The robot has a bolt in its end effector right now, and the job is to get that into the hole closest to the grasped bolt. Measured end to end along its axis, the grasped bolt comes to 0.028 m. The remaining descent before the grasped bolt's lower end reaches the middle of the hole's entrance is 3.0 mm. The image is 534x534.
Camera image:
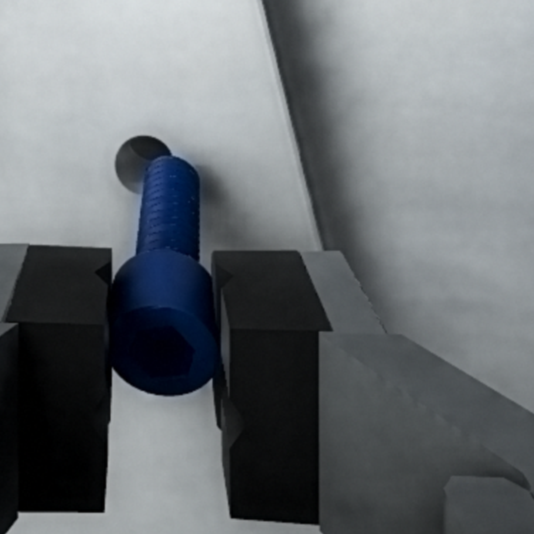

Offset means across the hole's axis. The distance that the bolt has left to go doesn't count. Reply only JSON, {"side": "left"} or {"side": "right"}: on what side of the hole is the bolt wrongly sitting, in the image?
{"side": "right"}
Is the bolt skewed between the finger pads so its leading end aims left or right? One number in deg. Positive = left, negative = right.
-5
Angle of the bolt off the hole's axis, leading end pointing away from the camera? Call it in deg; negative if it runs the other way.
-15
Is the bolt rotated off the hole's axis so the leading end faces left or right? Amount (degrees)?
Left, 4°
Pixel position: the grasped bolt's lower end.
(171, 177)
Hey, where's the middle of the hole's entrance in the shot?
(145, 166)
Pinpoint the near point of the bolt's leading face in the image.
(177, 154)
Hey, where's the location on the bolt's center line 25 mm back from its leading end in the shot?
(163, 326)
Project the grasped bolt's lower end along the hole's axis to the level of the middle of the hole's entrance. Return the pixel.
(173, 169)
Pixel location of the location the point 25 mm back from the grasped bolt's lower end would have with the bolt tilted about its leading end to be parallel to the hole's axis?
(158, 269)
